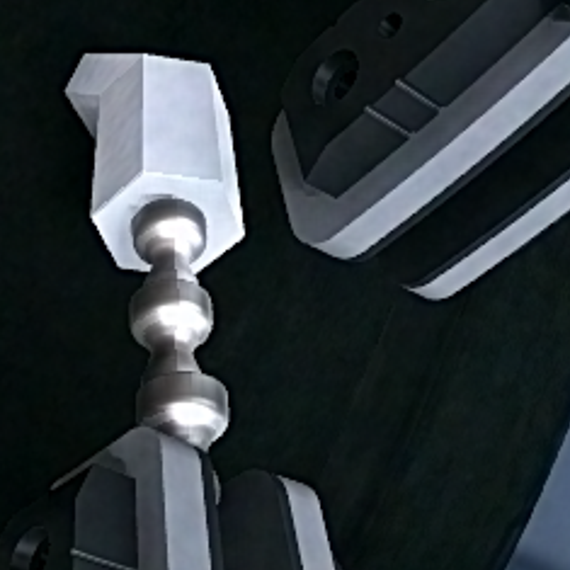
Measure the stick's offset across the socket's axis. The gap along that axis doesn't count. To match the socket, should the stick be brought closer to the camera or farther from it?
Farther
